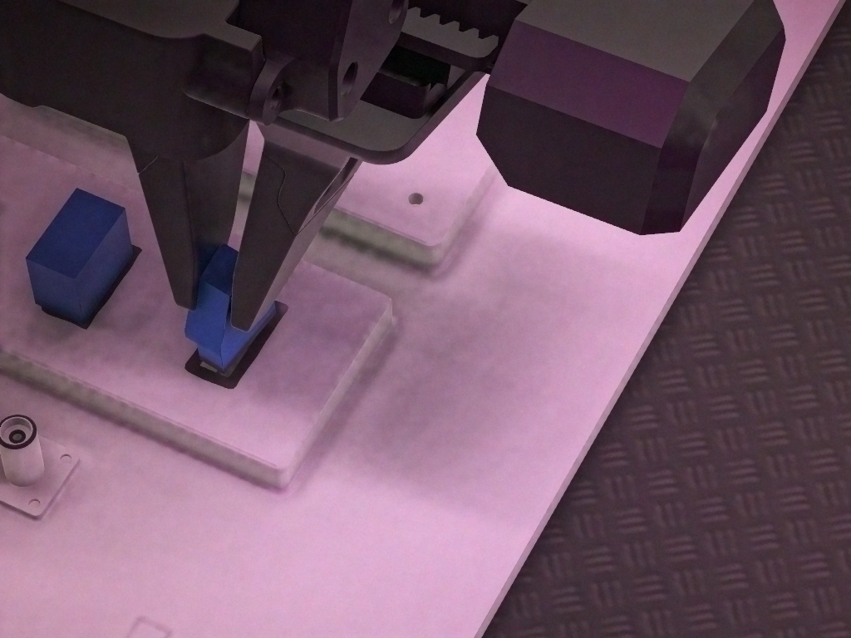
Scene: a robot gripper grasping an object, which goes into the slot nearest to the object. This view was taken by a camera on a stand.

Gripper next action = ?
Swing the object's tail end 2.0° right and 3.1° away from the camera, pivoting on its bottom. Roll it 8.0° counterclockwise, as seen from its tail end. Move the object 1 mm away from the camera. Then guide it straight in.
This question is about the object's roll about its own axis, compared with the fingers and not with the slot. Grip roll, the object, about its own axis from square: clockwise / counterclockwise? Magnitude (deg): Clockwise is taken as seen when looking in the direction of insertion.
9.9° clockwise
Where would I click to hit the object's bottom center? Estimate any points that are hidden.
(238, 336)
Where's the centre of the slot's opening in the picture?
(236, 337)
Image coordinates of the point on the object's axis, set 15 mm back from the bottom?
(231, 298)
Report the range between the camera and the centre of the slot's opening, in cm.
61.4 cm
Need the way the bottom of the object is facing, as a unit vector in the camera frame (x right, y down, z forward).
[0.03, 0.53, 0.85]
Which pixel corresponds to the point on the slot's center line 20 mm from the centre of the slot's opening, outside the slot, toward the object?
(230, 282)
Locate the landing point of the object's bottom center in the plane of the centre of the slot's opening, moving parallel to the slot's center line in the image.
(238, 340)
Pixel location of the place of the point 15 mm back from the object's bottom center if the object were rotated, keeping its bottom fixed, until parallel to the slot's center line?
(233, 294)
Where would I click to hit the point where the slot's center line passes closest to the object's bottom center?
(235, 333)
